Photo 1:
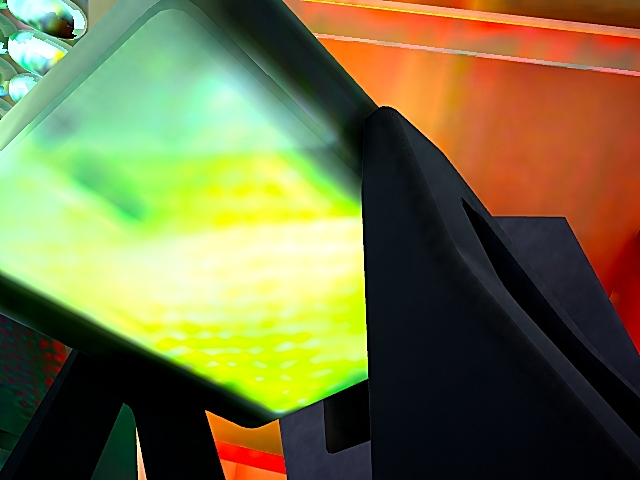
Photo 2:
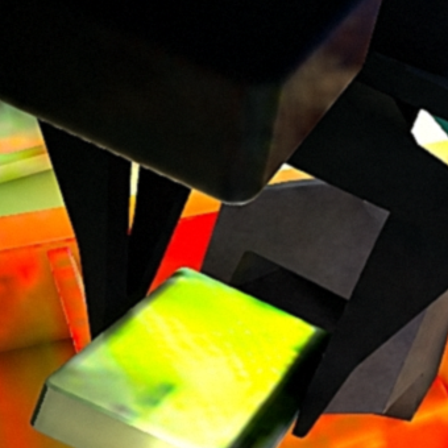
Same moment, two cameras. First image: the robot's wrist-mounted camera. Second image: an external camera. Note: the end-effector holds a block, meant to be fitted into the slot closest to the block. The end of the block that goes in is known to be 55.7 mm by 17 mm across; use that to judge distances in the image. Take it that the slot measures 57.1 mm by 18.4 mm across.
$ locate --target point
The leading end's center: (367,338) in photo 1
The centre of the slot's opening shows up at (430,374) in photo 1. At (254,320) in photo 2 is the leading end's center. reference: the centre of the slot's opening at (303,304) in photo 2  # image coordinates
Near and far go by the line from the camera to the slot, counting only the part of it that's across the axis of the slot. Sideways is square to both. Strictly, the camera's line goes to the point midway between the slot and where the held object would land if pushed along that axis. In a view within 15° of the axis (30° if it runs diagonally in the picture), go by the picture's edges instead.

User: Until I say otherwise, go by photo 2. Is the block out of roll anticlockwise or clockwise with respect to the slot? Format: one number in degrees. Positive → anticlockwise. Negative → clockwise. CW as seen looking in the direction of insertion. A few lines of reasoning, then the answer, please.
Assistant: Across its leading end, its midline runs from (172,282) to (336,358)
Matched to the slot, that would run from (171,285) to (337,356)
So it's rolled about 2° clockwise
Final answer: -2
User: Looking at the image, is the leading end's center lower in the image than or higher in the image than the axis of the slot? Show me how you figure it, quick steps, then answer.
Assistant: Leading end at (254,320), slot at (303,304)
Gap along the axis ≈ 34.5 mm
Pushed straight in, it lands at (305,294)
Its miss has a component of 8.0 px toward the top of the picture
Scale that way ≈ 2.93 px/mm
Offset = 8.0 / 2.93 = 2.7 mm
Final answer: Higher
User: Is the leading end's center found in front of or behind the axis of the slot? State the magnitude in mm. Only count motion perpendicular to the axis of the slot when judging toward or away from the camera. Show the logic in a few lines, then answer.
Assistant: Photo 2: leading end at (254,320), slot at (303,304)
Photo 1: leading end at (367,338), slot at (430,374)
Let g be the gap along the axis, d the offset away from photo 2's camera, and s the offset downward in photo 2
s ≈ -2.7 mm
In photo 2 it looks 14.9 mm out along the axis: 0.5 g + 0.87 d + 0.01 s = 14.9
In photo 1 it looks 1.7 mm across the axis (down is positive): -0.95 d + 0.32 s = 1.7
Solving: g = 34.6 mm, d = -2.7 mm
Final answer: 2.7 mm in front
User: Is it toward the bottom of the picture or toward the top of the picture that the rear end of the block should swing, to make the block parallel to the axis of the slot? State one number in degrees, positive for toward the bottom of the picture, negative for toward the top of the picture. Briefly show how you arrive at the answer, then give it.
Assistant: Leading end at (254,320)
50 mm back along its center line: (166,416)
If it were straight, that would be at (149,374)
The difference has a component of 45.0 px toward the bottom of the picture
At about 4.11 px/mm, that's 45.0 / 4.11 = 10.9 mm
Its rear end leans asin(10.9 / 50) = 13° that way, so its leading end points toward the top of the picture
Final answer: -13
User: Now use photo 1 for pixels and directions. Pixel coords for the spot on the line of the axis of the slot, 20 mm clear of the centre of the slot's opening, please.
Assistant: (393,346)
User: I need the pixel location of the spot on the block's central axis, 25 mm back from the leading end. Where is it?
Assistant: (270,267)
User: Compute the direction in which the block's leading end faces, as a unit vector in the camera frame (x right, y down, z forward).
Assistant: [0.63, 0.52, 0.58]
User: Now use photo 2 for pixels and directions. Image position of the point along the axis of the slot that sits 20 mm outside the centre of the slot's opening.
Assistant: (275,319)
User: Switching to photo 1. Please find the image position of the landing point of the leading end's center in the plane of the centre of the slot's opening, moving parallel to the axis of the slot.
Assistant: (436,390)
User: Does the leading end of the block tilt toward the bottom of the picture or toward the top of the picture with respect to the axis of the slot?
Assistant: Down
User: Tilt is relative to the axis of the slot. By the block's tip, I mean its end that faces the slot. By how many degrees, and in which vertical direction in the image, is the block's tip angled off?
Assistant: 9° down
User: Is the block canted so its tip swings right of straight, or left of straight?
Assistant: Right
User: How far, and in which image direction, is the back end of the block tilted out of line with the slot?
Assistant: 10° to the left
